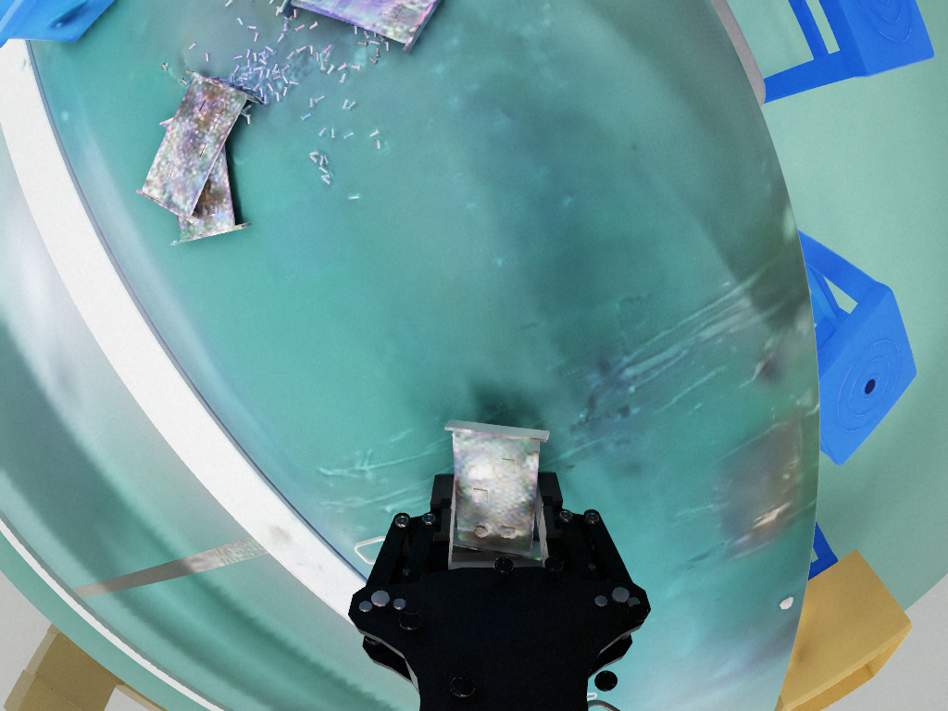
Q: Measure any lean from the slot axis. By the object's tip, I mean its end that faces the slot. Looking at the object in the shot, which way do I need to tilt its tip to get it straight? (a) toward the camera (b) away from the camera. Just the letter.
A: b
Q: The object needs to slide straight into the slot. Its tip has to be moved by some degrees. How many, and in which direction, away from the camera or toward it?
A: 4 degrees, away from the camera.
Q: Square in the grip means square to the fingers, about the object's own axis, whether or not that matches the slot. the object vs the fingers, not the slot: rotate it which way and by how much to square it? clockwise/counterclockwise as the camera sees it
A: counterclockwise, 15°
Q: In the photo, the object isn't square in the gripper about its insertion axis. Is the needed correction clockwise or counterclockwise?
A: Counterclockwise
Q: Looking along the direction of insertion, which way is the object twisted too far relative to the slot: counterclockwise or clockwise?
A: clockwise
